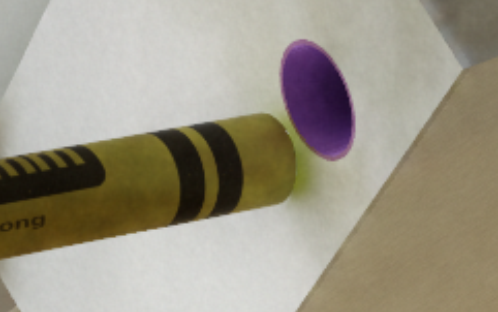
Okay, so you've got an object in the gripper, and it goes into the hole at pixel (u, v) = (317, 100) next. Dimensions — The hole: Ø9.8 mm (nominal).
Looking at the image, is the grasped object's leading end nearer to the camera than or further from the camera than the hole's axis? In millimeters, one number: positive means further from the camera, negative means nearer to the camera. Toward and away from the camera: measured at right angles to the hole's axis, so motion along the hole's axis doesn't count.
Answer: +9

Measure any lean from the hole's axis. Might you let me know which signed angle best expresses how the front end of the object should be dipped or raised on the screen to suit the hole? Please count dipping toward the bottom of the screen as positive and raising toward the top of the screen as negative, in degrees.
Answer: -8°

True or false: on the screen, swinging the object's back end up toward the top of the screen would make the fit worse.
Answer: True

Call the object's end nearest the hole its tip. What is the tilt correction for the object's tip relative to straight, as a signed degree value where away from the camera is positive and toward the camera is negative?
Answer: -6°

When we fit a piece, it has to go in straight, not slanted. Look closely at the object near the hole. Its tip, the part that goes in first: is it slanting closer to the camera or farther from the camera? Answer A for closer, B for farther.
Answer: B

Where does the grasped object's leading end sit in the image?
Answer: [270, 158]

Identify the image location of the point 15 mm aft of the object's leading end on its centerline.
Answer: [130, 184]

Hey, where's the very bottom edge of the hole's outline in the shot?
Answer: [337, 155]

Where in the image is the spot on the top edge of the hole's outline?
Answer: [297, 45]

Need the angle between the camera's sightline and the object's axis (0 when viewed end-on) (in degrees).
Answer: 53

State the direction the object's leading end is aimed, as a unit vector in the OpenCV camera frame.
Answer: [0.75, -0.23, 0.61]

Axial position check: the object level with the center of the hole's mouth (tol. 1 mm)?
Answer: yes

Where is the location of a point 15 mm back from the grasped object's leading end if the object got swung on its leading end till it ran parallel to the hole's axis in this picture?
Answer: [128, 211]

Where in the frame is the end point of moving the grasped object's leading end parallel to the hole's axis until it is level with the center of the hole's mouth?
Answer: [278, 155]
